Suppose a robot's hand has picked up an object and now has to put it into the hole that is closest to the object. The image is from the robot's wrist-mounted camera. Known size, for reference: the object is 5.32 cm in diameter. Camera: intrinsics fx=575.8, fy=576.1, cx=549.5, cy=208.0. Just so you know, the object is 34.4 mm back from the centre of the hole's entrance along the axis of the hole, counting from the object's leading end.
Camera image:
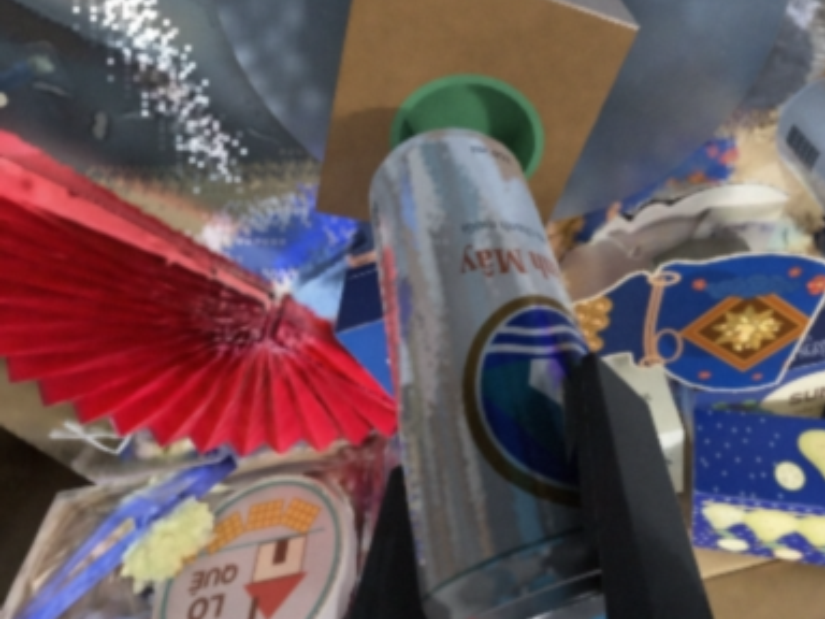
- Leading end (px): (444, 177)
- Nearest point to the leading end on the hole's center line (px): (471, 194)
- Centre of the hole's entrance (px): (468, 145)
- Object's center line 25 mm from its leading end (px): (458, 230)

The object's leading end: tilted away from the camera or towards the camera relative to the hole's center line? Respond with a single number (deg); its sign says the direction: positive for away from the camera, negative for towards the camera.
-10

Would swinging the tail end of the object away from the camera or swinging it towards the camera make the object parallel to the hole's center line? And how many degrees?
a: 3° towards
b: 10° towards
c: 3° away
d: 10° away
b

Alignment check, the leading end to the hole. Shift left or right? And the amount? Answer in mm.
9.3 mm right

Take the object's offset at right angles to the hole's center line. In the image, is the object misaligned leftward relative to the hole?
Yes
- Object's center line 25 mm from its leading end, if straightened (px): (444, 221)
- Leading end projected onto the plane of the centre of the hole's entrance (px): (444, 128)

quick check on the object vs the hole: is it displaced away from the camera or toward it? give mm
toward the camera, 7.9 mm
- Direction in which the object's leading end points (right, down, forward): [-0.29, -0.73, 0.62]
